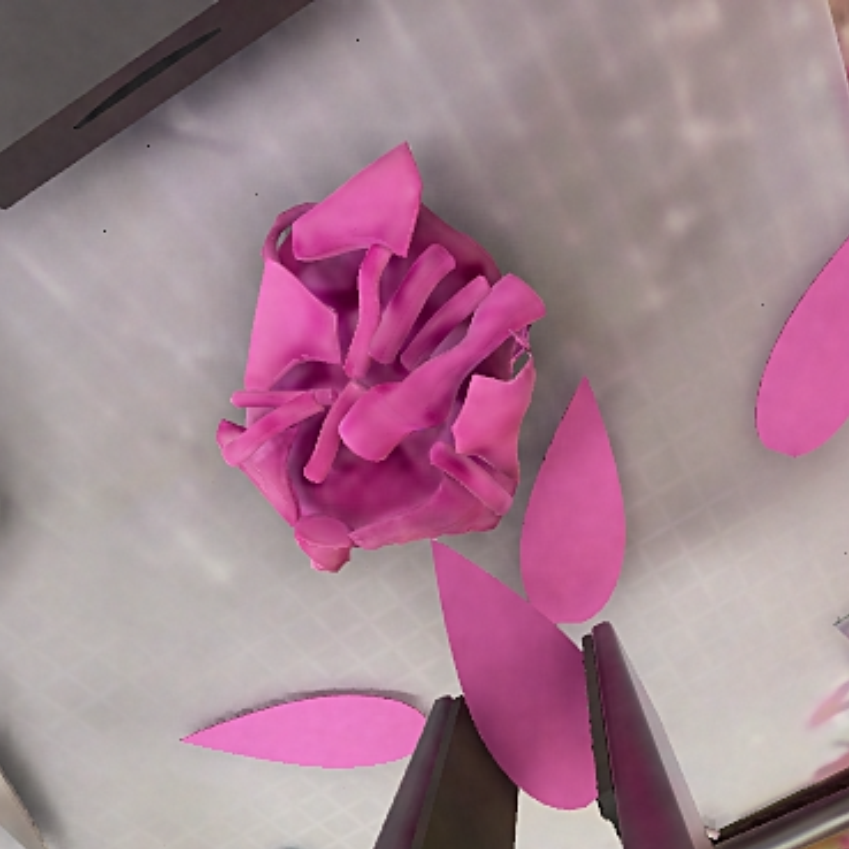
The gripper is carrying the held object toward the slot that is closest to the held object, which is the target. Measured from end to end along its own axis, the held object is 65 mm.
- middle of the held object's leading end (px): [431, 537]
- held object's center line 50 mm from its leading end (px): [566, 744]
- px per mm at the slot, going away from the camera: 4.9
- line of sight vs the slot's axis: 60°
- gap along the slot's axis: 77.5 mm
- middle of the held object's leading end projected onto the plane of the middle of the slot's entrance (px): [147, 78]
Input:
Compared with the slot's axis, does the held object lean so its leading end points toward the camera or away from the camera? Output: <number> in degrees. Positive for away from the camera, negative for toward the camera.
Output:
-5
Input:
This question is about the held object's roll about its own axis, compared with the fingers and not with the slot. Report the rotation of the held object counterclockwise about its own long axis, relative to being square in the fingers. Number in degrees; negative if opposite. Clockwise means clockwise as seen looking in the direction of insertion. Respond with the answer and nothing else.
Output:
-21
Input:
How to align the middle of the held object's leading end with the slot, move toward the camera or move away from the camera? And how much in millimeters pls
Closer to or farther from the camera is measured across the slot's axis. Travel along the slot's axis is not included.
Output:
toward, 0.3 mm
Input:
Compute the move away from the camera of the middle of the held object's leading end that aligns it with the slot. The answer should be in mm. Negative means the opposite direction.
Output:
-0.3
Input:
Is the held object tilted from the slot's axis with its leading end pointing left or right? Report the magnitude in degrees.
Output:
left, 1°
